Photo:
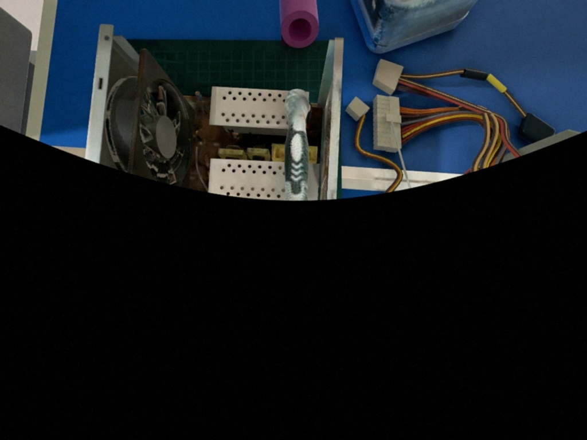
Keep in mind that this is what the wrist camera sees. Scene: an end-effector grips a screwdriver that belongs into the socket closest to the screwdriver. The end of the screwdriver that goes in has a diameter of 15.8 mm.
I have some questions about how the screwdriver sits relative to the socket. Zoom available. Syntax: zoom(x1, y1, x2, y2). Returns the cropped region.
zoom(190, 10, 400, 220)
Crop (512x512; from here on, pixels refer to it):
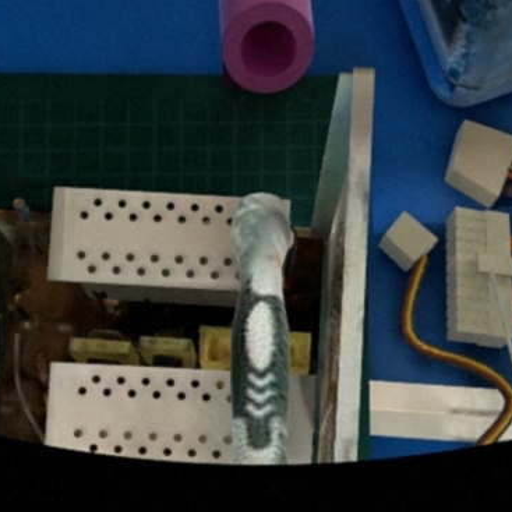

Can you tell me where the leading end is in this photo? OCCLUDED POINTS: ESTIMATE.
(261, 211)

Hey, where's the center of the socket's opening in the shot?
(268, 50)

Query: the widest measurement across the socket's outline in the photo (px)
58 px

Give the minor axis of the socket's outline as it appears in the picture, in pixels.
54 px

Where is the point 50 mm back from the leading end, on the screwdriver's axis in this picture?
(259, 384)

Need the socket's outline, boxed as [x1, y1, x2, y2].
[239, 20, 296, 77]

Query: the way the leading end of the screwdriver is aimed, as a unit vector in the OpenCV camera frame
[0.01, -0.98, 0.22]

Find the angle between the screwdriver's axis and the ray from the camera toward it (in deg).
52°

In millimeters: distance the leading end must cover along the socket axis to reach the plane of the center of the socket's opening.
57.3 mm

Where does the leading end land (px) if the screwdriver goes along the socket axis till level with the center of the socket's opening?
(250, 50)

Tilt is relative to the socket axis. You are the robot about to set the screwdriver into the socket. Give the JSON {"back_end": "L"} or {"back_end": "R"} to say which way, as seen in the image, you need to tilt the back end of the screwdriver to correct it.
{"back_end": "R"}

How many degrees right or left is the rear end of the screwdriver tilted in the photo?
4° left.

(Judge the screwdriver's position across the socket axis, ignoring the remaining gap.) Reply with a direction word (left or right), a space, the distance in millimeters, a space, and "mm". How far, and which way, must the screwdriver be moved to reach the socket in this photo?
right 5.3 mm

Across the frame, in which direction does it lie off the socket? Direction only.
left

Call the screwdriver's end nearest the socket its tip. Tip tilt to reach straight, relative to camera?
3° away from the camera.

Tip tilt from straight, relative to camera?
3° toward the camera.
